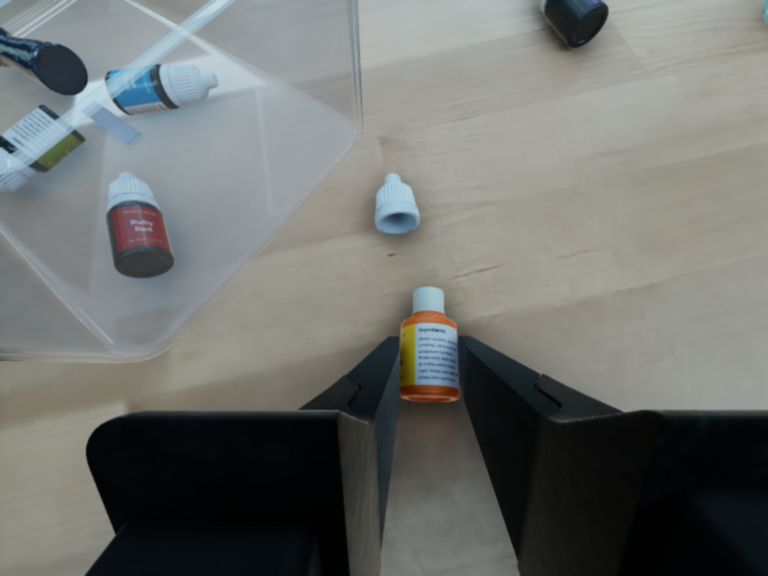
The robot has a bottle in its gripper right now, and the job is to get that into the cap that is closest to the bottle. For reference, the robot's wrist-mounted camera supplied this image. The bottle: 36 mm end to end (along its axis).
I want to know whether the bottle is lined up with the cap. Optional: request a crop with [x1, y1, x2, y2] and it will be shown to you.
[270, 150, 510, 390]
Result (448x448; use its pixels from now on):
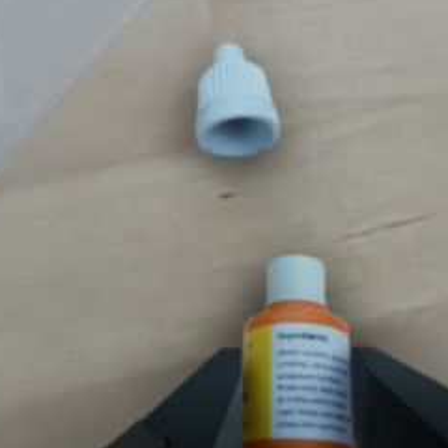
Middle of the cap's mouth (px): x=238, y=137
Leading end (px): x=295, y=267
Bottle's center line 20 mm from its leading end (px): x=296, y=369
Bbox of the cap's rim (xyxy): [203, 117, 273, 155]
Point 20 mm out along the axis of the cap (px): x=249, y=226
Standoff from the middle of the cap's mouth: 28.7 mm
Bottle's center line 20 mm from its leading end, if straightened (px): x=310, y=371

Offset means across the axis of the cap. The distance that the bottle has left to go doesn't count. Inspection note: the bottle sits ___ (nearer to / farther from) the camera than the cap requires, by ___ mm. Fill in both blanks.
Farther from, 2.1 mm

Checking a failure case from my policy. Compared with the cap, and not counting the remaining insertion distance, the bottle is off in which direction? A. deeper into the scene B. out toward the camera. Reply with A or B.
A

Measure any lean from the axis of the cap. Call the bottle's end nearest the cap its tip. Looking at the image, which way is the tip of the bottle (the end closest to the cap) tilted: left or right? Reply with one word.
right

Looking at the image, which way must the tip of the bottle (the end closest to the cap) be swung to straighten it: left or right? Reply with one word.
left

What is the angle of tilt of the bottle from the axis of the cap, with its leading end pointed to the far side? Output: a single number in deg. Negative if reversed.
6.0

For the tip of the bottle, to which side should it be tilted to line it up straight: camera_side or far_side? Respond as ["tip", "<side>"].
["tip", "camera_side"]
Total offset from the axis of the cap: 8.0 mm
